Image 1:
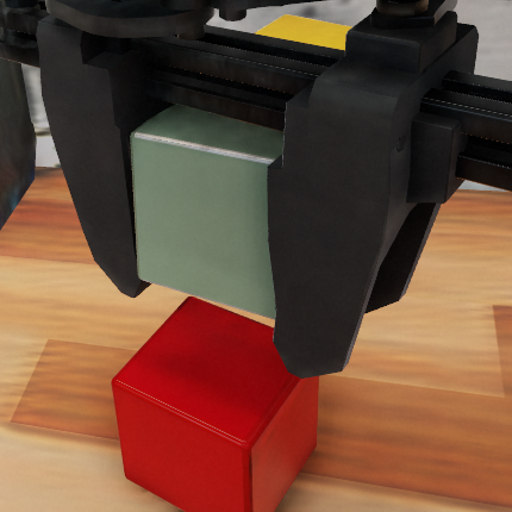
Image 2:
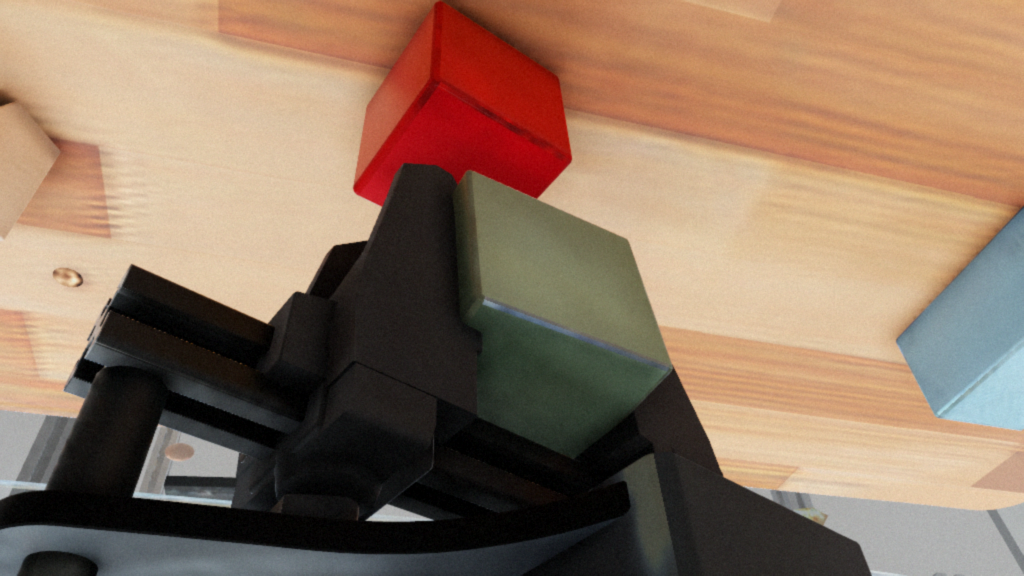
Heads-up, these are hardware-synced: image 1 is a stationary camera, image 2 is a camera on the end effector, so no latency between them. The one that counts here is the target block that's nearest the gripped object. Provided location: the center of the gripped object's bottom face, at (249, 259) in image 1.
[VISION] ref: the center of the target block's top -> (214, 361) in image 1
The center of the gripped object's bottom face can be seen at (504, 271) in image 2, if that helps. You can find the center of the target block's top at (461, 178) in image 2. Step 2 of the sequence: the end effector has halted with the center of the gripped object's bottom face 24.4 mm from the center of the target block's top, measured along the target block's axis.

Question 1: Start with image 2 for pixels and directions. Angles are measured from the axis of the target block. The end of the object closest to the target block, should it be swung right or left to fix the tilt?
It should be swung right.
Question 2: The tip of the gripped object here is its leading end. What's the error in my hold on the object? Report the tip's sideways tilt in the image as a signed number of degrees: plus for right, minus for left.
-3°
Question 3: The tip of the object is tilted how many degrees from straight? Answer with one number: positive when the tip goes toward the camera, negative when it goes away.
-5°
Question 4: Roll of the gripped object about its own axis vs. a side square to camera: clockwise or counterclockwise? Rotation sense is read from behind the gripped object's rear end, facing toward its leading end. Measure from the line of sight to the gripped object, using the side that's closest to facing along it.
clockwise
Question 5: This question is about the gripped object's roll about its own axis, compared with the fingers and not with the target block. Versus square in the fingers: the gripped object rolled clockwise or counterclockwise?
counterclockwise
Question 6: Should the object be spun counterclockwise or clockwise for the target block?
Clockwise
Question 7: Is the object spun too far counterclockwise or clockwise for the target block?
Counterclockwise
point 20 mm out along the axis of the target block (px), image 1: (210, 281)
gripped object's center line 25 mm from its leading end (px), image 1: (252, 131)
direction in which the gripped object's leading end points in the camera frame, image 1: [0.09, 0.89, 0.45]
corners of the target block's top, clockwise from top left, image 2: (433, 76), (576, 161), (484, 260), (349, 195)
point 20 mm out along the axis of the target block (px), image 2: (460, 253)
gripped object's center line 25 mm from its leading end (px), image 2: (519, 388)
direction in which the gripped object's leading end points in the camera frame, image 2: [-0.09, -0.65, 0.76]
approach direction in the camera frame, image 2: [-0.04, -0.71, 0.70]
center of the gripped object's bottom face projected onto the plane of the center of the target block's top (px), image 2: (500, 178)
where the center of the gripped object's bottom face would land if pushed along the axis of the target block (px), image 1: (252, 359)
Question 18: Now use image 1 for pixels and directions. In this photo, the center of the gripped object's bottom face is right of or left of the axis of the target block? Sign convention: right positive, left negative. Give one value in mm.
7.1
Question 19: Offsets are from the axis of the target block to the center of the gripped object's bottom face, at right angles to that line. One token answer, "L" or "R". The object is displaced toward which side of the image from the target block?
R
